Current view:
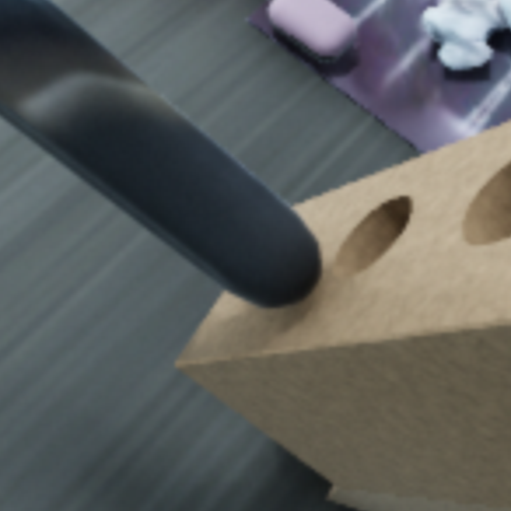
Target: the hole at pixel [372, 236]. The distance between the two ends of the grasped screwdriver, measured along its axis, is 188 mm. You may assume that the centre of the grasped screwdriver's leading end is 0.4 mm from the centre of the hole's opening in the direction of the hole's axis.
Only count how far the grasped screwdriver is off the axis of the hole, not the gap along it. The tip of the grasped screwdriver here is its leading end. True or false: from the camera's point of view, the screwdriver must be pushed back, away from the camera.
False

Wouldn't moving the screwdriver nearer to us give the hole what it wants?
Yes

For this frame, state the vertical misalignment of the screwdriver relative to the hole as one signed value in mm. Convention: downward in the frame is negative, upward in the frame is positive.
-15 mm

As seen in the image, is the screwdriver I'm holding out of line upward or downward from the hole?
downward
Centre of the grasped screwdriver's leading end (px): [308, 288]
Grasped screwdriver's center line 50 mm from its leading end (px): [85, 108]
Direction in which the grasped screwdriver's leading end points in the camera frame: [0.67, 0.62, 0.41]
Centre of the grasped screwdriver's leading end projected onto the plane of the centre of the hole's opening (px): [309, 290]
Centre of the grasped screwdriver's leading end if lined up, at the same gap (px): [370, 235]
